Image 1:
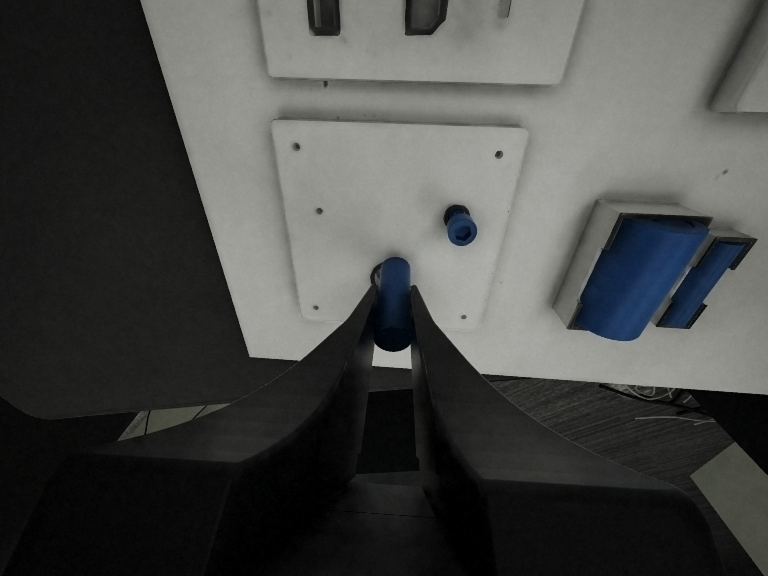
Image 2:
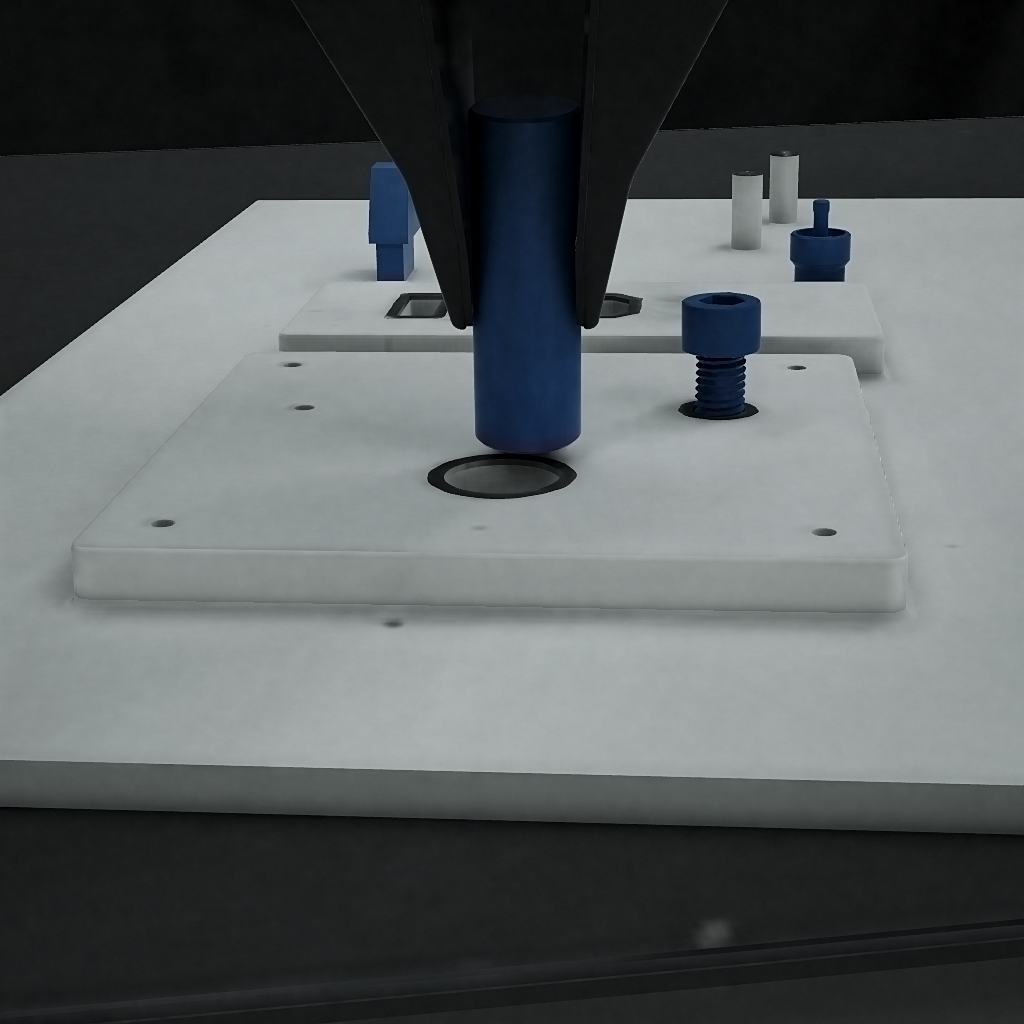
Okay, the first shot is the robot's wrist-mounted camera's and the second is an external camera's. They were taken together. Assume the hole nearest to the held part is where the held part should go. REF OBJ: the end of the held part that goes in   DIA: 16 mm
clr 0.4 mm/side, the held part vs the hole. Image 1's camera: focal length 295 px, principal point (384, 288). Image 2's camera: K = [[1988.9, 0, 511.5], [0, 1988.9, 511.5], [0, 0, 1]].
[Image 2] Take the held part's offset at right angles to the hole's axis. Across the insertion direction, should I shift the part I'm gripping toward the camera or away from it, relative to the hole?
I should shift it toward the camera.
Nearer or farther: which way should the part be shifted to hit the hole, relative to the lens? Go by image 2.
Nearer
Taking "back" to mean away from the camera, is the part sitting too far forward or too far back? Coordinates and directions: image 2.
too far back
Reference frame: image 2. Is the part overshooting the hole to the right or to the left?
right
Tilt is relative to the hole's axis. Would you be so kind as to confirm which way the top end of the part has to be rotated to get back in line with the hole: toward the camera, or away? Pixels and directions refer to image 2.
Away
